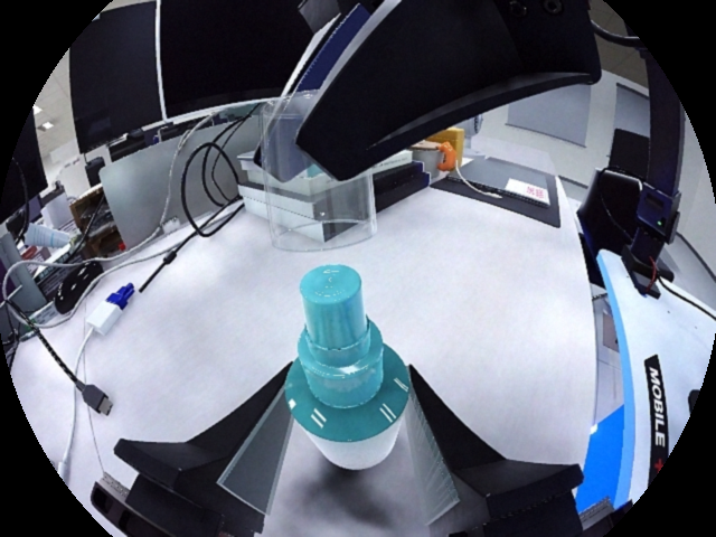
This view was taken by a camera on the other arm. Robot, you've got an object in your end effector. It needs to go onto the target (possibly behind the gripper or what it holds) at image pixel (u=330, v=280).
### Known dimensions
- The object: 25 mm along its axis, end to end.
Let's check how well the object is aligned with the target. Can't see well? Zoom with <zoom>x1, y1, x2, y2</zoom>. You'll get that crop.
<zoom>170, 50, 520, 400</zoom>
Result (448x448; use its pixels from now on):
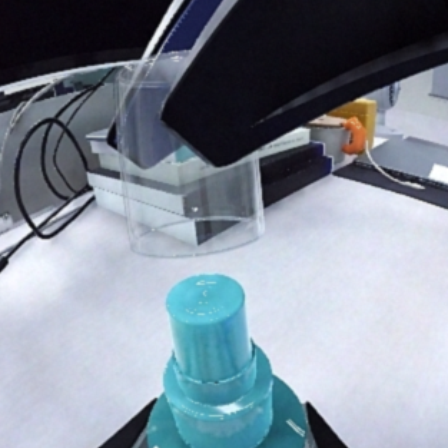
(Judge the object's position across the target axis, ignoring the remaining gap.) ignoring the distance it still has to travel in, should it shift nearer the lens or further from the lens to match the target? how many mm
further from the lens, 1.7 mm
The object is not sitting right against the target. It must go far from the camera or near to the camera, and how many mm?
Far from the camera, by 1.7 mm.
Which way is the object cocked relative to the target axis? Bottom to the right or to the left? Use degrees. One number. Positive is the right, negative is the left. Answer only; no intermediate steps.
0
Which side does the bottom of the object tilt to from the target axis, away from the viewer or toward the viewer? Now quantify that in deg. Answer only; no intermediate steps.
12° toward
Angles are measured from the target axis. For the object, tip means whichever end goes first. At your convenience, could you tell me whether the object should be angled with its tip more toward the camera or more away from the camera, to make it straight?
Away
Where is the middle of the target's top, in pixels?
(204, 295)
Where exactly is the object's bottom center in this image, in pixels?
(197, 235)
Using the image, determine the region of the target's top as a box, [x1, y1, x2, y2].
[164, 271, 244, 322]
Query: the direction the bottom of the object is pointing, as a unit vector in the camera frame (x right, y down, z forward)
[0.07, 0.91, 0.40]
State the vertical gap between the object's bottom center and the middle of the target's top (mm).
13.0
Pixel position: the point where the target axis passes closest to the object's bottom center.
(196, 230)
